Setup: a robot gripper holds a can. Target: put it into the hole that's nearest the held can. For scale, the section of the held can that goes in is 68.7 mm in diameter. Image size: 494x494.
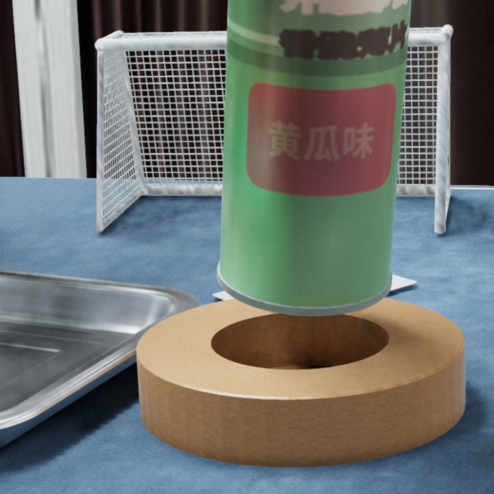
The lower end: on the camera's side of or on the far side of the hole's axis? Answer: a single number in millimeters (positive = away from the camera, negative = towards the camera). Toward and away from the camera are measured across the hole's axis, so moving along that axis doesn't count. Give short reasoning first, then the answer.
Lower end at [304, 278], hole at [299, 339]
Gap along the axis ≈ 22.6 mm
Pushed straight in, it lands at [305, 332]
Its miss has a component of 6.1 px away from the camera
Scale that way ≈ 0.81 px/mm
Offset = 6.1 / 0.81 = 7.5 mm
Answer: 7.5

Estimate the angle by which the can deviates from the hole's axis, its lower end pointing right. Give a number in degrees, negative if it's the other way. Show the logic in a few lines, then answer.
Lower end at [304, 278]
50 mm back along its center line: [310, 158]
If it were straight, that would be at [300, 153]
The difference has a component of 10.2 px right
At about 2.62 px/mm, that's 10.2 / 2.62 = 3.9 mm
Its top leans asin(3.9 / 50) = 4° that way, so its lower end points left
Answer: -4

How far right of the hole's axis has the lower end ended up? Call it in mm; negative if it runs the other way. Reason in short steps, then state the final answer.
Lower end at [304, 278], hole at [299, 339]
Gap along the axis ≈ 22.6 mm
Pushed straight in, it lands at [305, 332]
Its miss has a component of 6.3 px right
Scale that way ≈ 2.54 px/mm
Offset = 6.3 / 2.54 = 2.5 mm
Answer: 2.5

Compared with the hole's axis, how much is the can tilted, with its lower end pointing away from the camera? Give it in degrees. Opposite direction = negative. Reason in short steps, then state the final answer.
If it were straight, the can would be seen about 73° from end-on
It's seen about 66° from end-on
Its top leans 73 - 66 = 7° towards the camera, so its lower end points away from the camera
Answer: 7
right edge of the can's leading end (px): [391, 281]
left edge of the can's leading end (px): [216, 274]
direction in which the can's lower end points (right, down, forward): [-0.04, 0.92, 0.40]
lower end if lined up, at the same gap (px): [298, 284]
